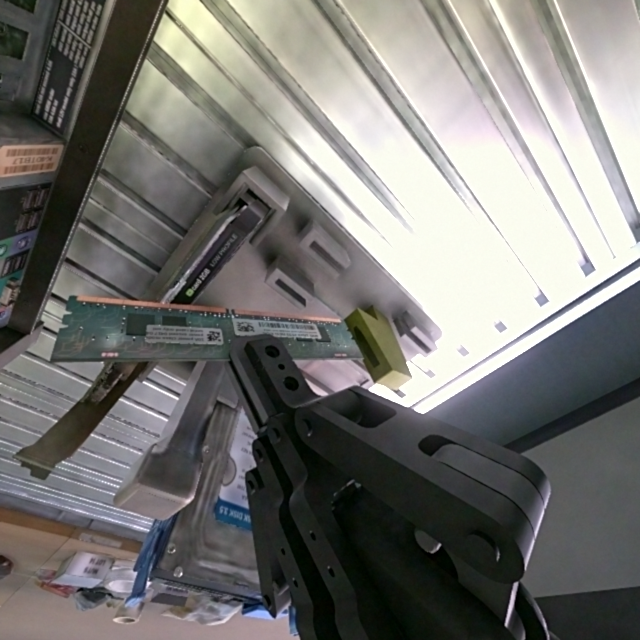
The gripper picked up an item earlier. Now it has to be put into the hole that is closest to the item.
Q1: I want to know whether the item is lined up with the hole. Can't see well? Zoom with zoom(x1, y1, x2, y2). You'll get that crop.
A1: zoom(140, 150, 400, 410)
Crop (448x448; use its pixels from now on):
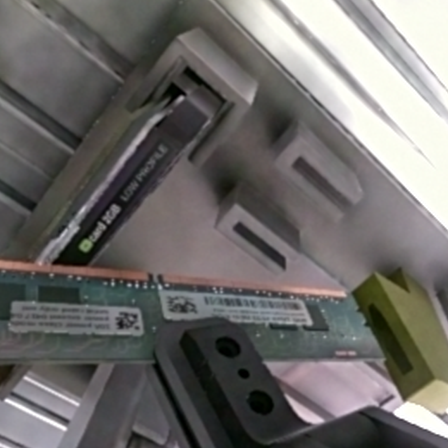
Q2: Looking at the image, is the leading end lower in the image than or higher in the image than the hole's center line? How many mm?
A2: Higher, 1 mm
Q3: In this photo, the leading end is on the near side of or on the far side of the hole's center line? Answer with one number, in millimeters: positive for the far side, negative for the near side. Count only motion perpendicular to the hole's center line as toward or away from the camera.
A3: 0
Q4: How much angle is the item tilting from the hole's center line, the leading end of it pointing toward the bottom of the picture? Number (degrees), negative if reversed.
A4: -17.2
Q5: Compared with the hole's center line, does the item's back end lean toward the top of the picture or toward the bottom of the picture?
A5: Down
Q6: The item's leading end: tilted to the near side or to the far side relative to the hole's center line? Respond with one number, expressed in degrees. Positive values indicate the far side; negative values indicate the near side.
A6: -9.1
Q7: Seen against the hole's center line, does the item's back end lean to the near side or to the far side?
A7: Far side
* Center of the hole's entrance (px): (387, 337)
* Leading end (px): (366, 324)
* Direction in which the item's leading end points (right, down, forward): [0.83, 0.07, 0.55]
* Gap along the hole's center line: 15 mm
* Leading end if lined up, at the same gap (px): (365, 326)
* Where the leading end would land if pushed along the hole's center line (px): (389, 335)
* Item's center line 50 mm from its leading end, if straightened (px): (266, 277)
